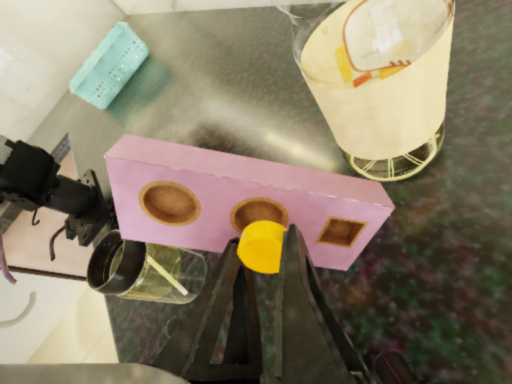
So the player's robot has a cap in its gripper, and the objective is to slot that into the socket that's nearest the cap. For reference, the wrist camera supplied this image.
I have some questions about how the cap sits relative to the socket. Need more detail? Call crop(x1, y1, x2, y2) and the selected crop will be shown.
crop(190, 160, 320, 290)
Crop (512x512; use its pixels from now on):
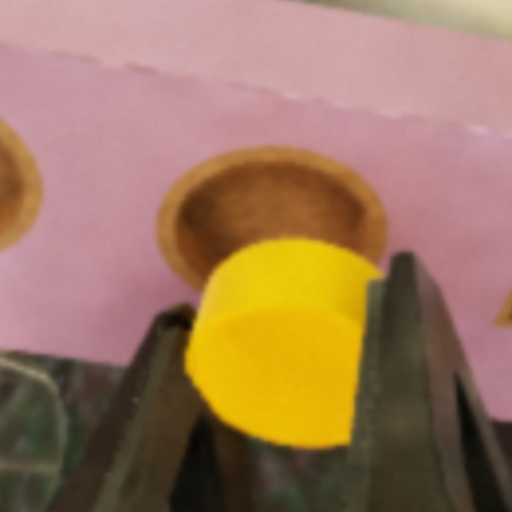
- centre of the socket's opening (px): x=271, y=234
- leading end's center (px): x=304, y=308
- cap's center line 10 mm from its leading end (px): x=295, y=364
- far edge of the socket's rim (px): x=272, y=300
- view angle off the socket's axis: 45°
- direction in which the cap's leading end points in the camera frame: [0.16, -0.59, 0.79]
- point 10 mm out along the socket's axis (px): x=270, y=282
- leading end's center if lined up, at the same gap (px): x=270, y=317
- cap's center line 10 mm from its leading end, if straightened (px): x=305, y=366
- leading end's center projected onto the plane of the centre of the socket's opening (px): x=302, y=226

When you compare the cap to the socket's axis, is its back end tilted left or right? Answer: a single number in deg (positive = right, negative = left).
-8

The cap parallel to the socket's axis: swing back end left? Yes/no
no

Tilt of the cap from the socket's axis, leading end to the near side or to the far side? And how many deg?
2° to the far side

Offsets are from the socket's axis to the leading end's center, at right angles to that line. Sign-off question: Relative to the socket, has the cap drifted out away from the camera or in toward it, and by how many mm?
In toward the camera, 1.9 mm

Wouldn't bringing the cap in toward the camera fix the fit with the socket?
No
